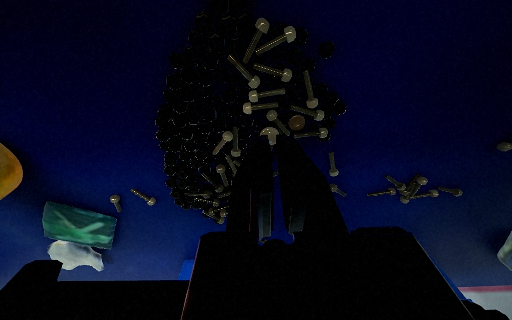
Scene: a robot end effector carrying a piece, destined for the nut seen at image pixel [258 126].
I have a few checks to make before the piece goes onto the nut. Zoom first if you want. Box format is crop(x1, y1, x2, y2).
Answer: crop(210, 70, 310, 170)
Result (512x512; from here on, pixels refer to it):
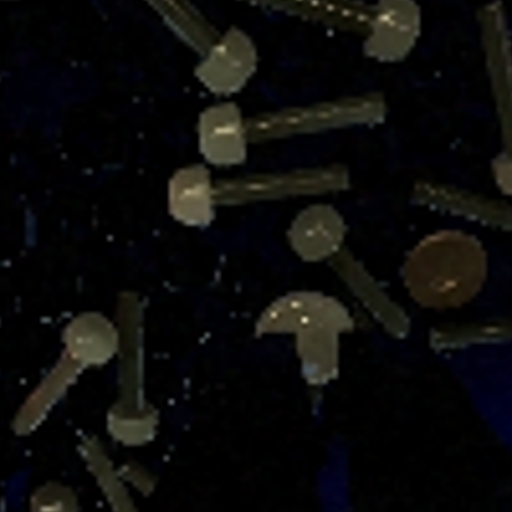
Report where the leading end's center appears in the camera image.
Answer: [303, 336]
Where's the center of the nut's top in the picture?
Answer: [248, 287]
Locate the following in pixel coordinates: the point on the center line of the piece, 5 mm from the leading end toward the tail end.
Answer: [307, 357]
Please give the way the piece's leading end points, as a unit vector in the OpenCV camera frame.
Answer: [-0.02, -0.59, 0.81]
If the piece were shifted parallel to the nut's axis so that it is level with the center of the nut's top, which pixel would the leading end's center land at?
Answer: [298, 307]
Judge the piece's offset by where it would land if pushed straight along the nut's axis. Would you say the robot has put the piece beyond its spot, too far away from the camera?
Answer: Yes
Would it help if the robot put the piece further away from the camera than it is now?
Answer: No
